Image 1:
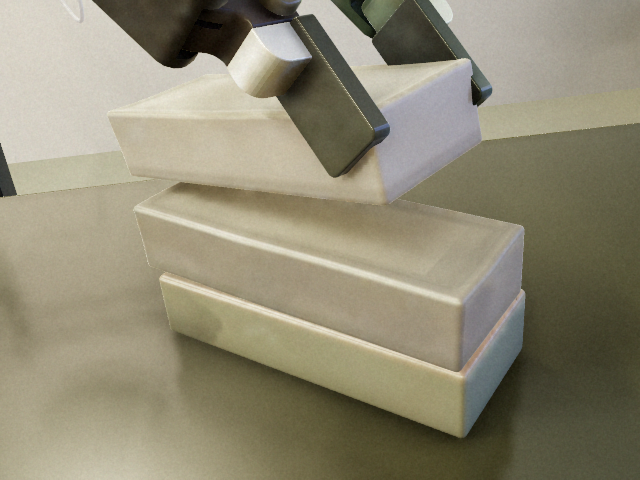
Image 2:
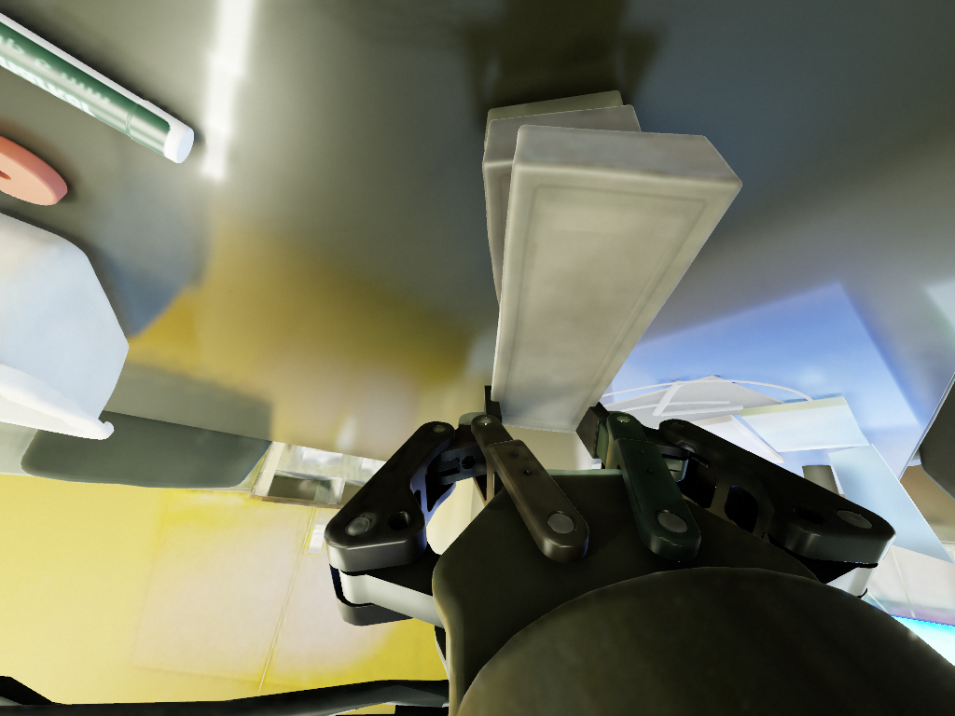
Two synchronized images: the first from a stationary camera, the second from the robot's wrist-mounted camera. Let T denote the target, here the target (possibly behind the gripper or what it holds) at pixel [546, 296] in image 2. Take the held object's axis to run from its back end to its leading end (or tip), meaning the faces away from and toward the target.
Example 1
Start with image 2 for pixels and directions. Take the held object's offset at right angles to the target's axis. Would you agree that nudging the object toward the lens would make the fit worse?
Yes
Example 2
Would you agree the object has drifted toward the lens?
Yes
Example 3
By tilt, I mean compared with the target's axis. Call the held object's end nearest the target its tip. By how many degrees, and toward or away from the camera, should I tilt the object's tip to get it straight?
10 degrees, toward the camera.
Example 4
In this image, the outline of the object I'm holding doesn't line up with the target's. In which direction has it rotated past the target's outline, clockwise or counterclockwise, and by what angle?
Clockwise, 8°.
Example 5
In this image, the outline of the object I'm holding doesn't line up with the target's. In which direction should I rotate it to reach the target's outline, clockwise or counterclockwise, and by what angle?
Counterclockwise, 8°.
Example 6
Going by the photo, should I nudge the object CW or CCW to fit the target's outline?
Nudge it 8° CCW.
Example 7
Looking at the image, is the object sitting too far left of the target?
No
